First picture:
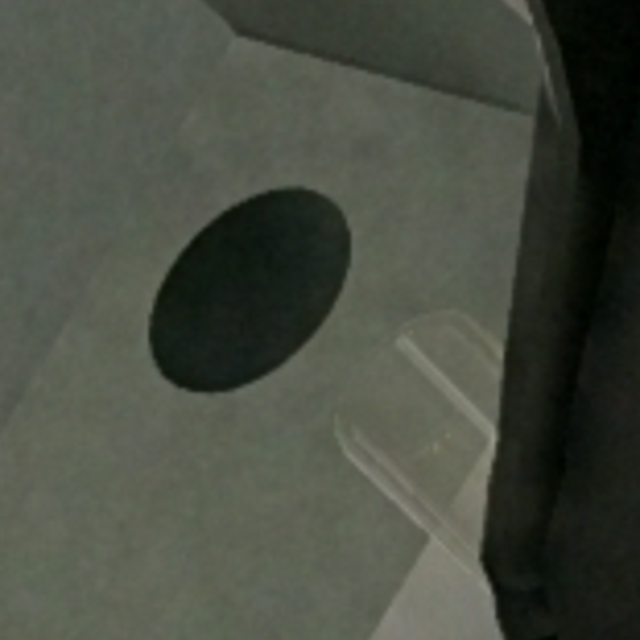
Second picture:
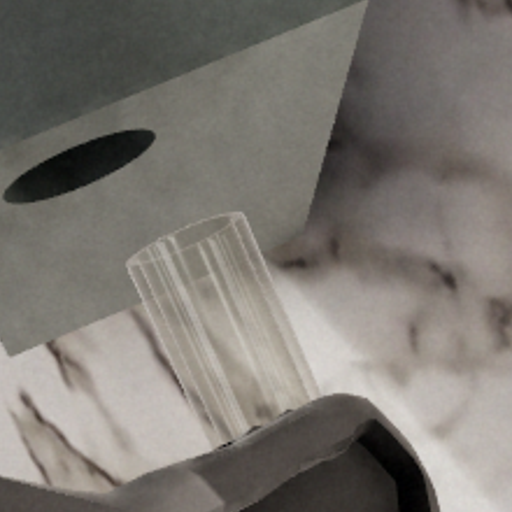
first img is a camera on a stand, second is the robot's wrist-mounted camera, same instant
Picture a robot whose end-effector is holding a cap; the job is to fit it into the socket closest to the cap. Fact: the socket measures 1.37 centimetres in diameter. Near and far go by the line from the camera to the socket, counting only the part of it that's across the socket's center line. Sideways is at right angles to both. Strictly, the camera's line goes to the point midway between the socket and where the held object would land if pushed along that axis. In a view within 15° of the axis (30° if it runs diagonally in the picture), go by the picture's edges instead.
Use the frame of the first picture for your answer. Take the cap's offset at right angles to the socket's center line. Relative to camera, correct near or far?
Near
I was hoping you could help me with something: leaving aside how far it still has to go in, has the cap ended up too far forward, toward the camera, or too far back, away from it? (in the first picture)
back
